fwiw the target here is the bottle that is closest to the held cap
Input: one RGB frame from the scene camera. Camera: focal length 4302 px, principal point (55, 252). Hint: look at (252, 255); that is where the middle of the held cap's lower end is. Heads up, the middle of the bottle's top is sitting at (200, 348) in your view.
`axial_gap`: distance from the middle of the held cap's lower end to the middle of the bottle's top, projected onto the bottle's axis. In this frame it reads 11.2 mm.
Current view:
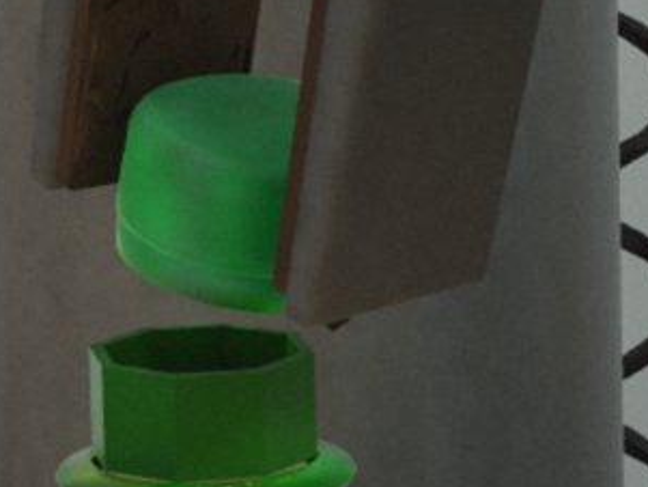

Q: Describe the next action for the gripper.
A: Swing the held cap's back end 8.7° to the left and 11.4° further from the camera, pivoting on its leading end. Move the held cap 6 mm to the left and 5 mm further from the camera. Then slide it straight on.
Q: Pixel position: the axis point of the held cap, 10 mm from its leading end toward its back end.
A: (264, 168)
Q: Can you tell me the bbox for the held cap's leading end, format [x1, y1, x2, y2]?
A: [116, 199, 389, 314]
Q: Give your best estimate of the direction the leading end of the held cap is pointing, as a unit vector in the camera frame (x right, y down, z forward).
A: [-0.11, 0.91, 0.40]
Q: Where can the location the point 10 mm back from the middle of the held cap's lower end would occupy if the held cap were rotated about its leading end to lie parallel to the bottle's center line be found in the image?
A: (249, 162)
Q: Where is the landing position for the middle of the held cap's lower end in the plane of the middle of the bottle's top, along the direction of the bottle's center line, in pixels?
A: (255, 358)
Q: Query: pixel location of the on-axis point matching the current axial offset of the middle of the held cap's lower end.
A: (197, 246)
